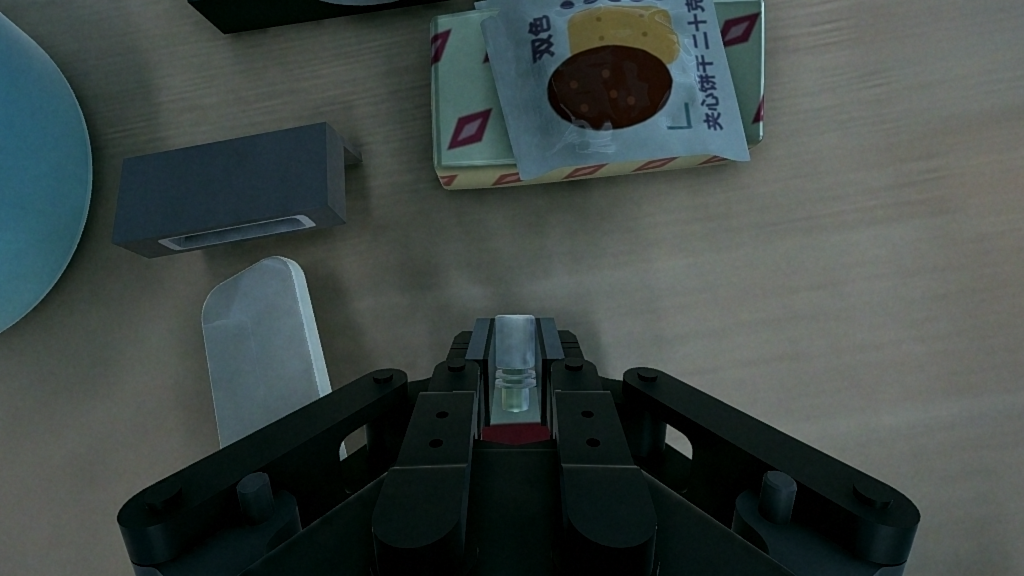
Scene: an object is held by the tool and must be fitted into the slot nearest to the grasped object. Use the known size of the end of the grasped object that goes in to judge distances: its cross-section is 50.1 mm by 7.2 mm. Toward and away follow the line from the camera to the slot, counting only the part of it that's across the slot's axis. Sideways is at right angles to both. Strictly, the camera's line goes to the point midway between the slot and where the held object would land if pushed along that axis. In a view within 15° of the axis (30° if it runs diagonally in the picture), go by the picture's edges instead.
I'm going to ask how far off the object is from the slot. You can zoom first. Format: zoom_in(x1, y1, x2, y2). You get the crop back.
zoom_in(30, 130, 360, 460)
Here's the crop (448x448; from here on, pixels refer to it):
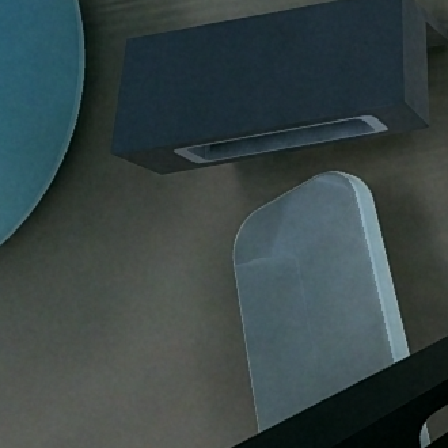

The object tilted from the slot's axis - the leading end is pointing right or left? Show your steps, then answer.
Leading end at (294, 193)
50 mm back along its center line: (324, 348)
If it were straight, that would be at (288, 357)
The difference has a component of 35.1 px right
At about 4.09 px/mm, that's 35.1 / 4.09 = 8.6 mm
Its rear end leans asin(8.6 / 50) = 10° that way, so its leading end points left
So: Left

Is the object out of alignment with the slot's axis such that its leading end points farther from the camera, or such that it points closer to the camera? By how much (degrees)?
6° farther

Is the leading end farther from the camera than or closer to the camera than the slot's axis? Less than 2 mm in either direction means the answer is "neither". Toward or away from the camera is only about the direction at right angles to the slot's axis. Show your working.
Leading end at (294, 193), slot at (282, 139)
Gap along the axis ≈ 9.9 mm
Pushed straight in, it lands at (295, 164)
Its miss has a component of 23.6 px farther from the camera
Scale that way ≈ 1.4 px/mm
Offset = 23.6 / 1.4 = 16.9 mm
So: Farther

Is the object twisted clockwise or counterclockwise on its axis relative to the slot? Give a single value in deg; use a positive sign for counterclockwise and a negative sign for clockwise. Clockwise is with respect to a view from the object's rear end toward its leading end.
16

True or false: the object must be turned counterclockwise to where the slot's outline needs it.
False

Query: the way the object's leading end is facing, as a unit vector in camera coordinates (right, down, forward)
[-0.35, -0.89, 0.29]
